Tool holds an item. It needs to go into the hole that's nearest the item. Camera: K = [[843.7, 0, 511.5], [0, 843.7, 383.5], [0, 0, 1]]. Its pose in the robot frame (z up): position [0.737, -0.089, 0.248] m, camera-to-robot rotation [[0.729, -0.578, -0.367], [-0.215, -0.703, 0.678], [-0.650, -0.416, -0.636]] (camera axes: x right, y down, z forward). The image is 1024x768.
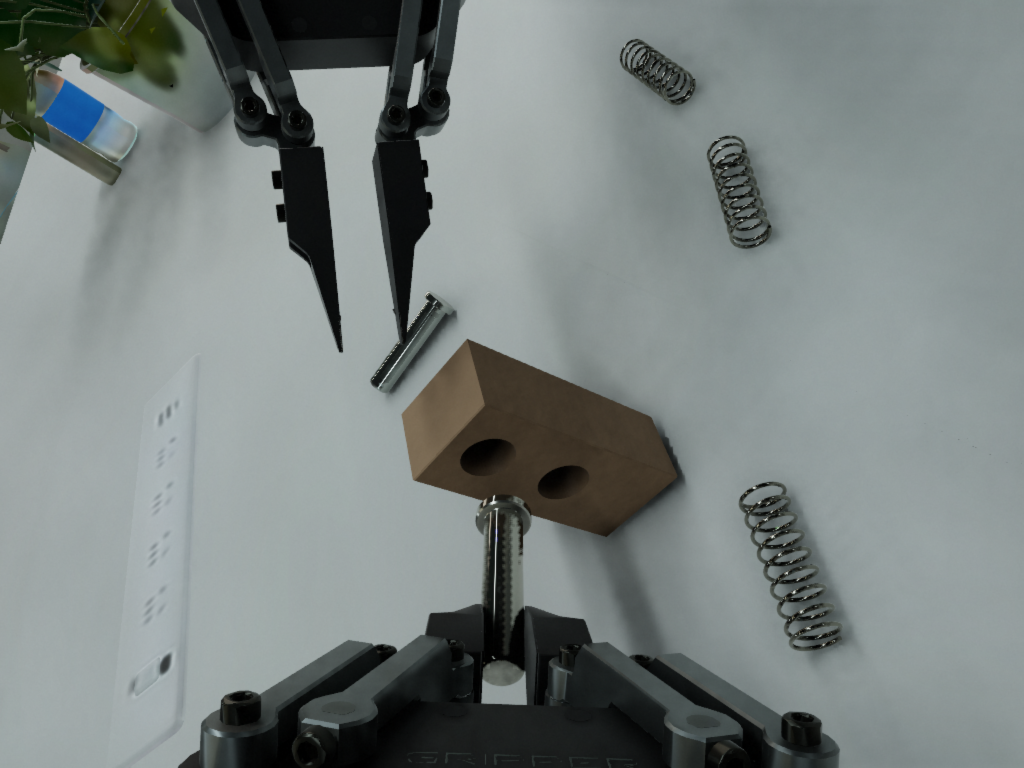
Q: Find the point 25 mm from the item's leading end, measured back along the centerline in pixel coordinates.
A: (502,574)
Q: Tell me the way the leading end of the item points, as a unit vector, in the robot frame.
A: [0.01, 0.95, -0.31]
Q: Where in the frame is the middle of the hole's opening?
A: (488,457)
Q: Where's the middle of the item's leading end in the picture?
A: (503,514)
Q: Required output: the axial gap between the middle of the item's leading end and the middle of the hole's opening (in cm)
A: 1.87
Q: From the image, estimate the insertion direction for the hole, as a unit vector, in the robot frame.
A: [0.00, 1.00, 0.00]
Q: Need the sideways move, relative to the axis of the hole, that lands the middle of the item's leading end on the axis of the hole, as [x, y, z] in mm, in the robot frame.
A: [2.8, 0.0, 4.5]
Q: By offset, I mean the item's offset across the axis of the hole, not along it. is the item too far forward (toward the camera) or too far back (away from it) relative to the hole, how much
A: too far back, 5.2 mm
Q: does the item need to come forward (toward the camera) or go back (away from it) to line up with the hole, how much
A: forward, 5.2 mm
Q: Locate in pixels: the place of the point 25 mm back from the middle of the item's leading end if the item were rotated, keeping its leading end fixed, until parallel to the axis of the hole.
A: (521,585)
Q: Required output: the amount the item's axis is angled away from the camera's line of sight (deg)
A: 41.9
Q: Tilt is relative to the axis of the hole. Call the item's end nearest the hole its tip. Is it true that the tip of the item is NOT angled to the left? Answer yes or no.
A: yes
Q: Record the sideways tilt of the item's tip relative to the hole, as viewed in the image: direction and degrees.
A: Right, 10.3°
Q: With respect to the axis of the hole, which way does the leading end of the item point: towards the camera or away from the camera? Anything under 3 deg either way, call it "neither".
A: Away
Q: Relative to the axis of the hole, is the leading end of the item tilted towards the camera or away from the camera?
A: Away
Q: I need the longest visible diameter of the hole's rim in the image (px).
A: 57
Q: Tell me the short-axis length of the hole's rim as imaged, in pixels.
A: 35
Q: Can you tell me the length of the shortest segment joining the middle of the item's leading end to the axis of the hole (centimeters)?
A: 0.52
